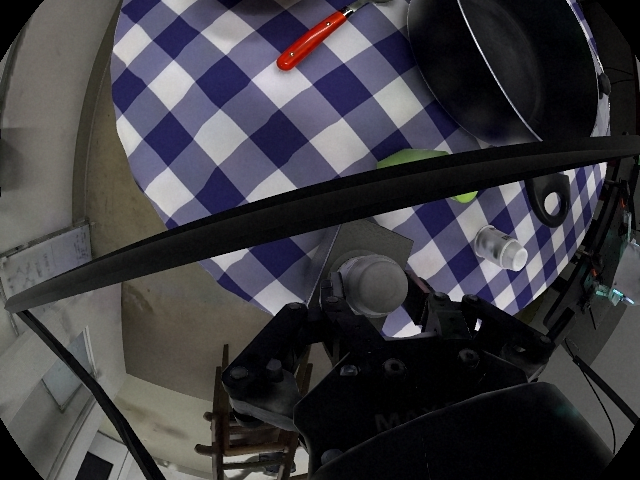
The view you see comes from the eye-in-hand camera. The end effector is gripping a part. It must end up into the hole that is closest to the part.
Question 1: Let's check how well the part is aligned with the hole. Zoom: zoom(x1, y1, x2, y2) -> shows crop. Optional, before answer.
zoom(290, 240, 420, 370)
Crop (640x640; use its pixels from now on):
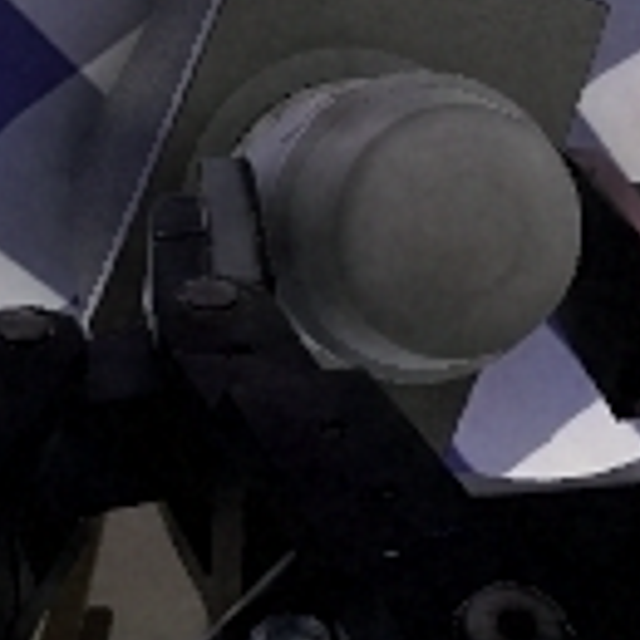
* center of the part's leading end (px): (356, 219)
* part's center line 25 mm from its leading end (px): (385, 222)
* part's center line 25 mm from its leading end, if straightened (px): (400, 226)
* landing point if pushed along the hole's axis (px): (336, 216)

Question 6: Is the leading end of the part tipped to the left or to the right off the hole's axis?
right

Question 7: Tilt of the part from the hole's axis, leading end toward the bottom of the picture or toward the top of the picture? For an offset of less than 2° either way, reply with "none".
none

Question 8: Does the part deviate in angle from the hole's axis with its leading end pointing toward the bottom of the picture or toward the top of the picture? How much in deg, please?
1° down
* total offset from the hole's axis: 2.2 mm
